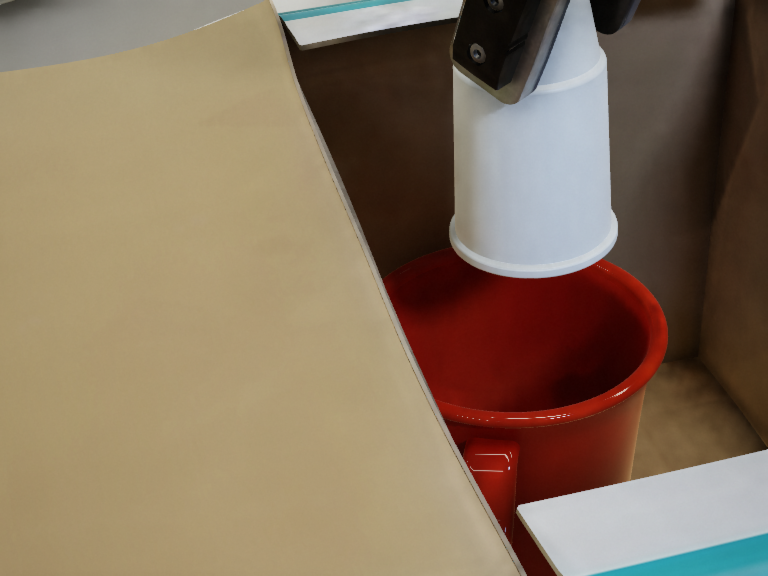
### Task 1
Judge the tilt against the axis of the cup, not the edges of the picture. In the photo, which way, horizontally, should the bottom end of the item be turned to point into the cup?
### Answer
Left
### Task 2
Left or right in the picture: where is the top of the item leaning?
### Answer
Left
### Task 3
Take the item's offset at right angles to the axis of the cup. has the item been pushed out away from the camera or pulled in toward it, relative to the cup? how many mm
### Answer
pulled in toward the camera, 3.6 mm
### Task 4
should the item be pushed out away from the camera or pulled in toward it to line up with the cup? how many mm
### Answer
pushed out away from the camera, 3.6 mm
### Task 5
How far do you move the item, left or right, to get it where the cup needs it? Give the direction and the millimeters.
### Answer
6.3 mm left
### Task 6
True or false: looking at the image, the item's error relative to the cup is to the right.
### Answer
True
